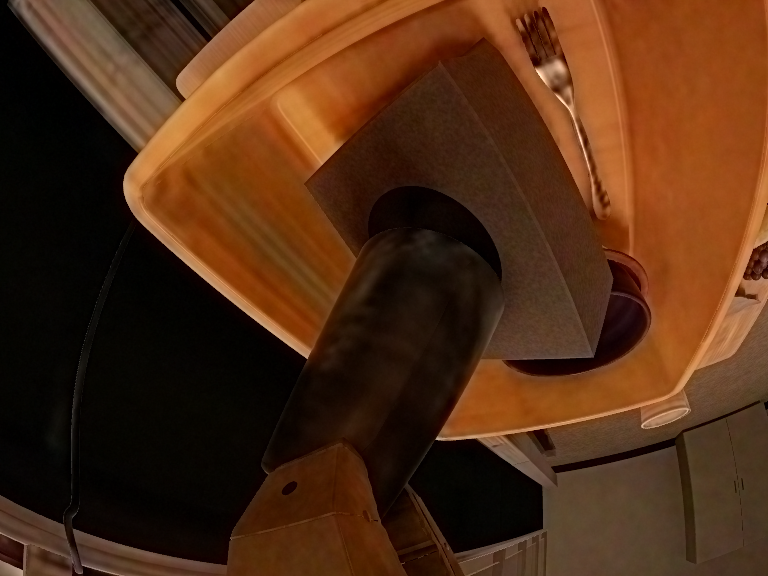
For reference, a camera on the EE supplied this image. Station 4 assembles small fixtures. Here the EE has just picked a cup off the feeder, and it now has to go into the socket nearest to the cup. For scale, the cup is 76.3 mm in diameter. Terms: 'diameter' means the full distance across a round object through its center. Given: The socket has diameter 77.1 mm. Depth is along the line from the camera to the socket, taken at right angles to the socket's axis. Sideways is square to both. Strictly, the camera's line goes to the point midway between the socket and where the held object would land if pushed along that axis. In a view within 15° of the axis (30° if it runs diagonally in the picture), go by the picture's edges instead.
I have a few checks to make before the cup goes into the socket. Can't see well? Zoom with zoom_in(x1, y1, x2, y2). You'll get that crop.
zoom_in(150, 10, 610, 470)
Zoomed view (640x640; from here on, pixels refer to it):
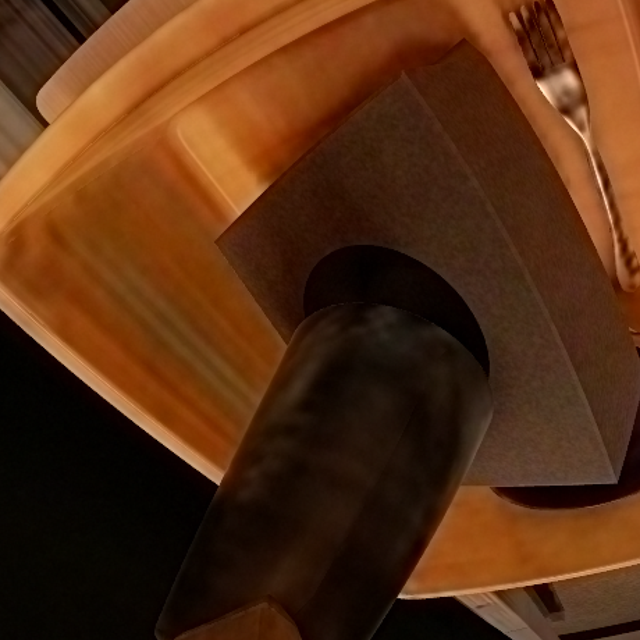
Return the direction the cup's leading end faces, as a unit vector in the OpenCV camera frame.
[0.42, -0.71, 0.56]
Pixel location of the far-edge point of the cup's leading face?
(346, 429)
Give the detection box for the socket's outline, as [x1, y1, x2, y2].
[303, 245, 489, 426]
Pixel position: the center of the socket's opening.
(388, 343)
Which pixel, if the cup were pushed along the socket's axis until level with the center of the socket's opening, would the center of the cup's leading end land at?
(401, 370)
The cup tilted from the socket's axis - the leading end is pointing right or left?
left
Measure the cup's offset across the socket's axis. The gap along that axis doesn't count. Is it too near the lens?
No
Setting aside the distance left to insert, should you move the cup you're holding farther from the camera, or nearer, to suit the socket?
Nearer
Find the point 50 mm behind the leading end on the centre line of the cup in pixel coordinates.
(327, 508)
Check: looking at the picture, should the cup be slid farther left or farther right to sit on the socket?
Farther left
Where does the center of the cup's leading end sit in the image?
(387, 387)
